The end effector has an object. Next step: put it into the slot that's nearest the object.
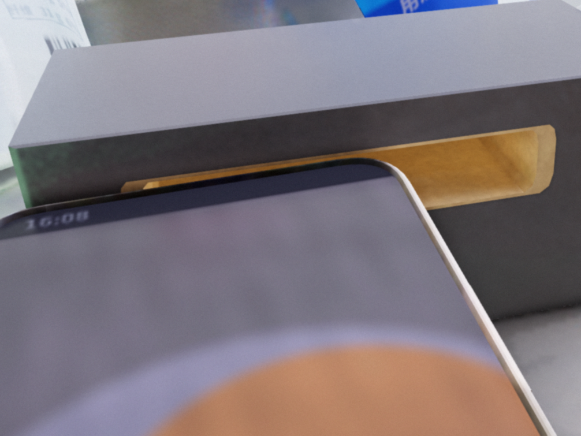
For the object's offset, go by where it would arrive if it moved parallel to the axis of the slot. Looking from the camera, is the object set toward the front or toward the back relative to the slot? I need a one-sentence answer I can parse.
It is set toward the front.
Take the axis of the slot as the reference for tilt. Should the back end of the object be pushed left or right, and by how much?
Left, 2°
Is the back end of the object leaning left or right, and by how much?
Right, 2°
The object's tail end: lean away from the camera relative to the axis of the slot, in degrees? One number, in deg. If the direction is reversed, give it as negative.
5
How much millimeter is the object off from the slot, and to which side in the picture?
29.0 mm to the left
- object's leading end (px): (200, 199)
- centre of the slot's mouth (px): (351, 187)
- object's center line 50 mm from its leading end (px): (228, 403)
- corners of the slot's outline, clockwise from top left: (139, 183), (539, 129), (535, 190), (152, 249)
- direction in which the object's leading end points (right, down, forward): [-0.26, -0.51, 0.82]
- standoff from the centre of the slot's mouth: 2.4 mm
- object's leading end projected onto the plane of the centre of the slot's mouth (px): (200, 193)
